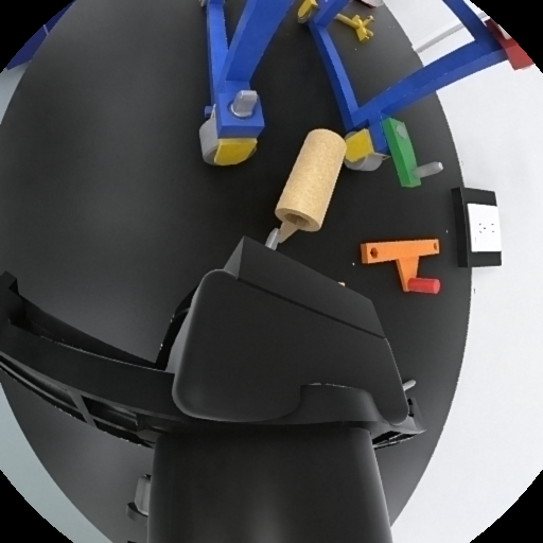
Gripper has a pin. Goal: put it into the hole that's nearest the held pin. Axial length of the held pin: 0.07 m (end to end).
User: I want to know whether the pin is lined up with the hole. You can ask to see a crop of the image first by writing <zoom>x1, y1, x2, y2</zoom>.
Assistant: <zoom>230, 160, 340, 270</zoom>
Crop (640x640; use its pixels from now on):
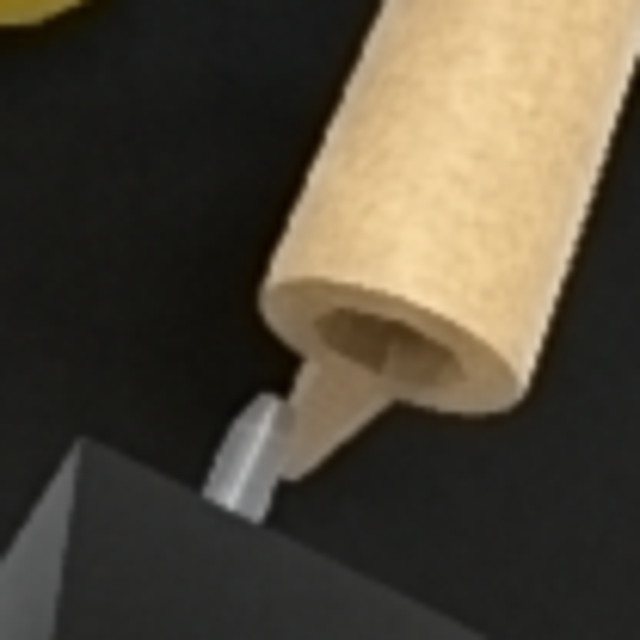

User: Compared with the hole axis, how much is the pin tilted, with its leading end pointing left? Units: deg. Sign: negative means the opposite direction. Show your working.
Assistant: Leading end at (279, 401)
10 mm back along its center line: (236, 494)
If it were straight, that would be at (241, 495)
The difference has a component of 5.3 px left
At about 10.59 px/mm, that's 5.3 / 10.59 = 0.5 mm
Its rear end leans asin(0.5 / 10) = 3° that way, so its leading end points right
So: -3
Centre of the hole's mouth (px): (389, 349)
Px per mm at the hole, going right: 10.3
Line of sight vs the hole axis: 69°
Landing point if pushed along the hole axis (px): (312, 319)
